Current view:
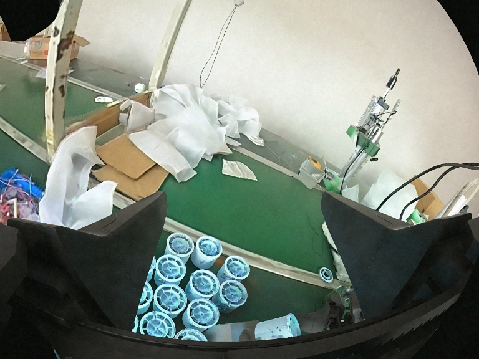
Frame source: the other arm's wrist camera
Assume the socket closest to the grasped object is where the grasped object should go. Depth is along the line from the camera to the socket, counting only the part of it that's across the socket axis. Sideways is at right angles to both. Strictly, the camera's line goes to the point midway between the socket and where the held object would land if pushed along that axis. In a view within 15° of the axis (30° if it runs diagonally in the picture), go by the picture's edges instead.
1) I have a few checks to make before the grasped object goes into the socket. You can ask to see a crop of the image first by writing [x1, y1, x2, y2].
[220, 259, 320, 359]
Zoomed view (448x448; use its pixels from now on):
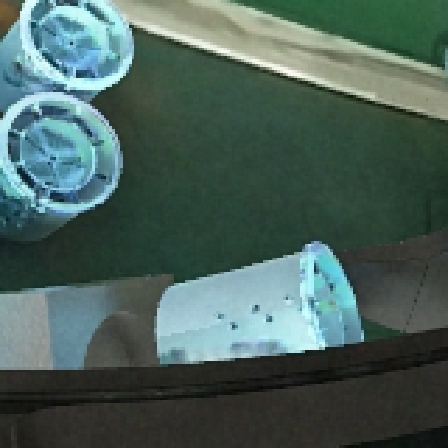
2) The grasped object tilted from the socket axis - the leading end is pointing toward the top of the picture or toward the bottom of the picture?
down
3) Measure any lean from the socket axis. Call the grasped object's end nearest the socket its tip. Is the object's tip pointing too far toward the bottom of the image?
Yes
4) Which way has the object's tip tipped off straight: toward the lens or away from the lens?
Toward the lens, by 5°.
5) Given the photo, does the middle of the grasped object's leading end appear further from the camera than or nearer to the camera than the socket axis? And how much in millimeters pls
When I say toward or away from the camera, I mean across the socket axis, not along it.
2.1 mm further
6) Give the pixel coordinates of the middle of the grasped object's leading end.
(189, 349)
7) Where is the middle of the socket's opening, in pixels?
(126, 379)
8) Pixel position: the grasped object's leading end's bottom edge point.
(201, 416)
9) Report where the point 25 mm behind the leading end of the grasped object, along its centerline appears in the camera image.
(256, 335)
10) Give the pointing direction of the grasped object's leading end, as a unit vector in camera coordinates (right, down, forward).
[-0.85, 0.45, 0.27]
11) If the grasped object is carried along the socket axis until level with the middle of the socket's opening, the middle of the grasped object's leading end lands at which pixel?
(129, 353)
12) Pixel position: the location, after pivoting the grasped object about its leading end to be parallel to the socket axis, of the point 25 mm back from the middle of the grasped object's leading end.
(254, 344)
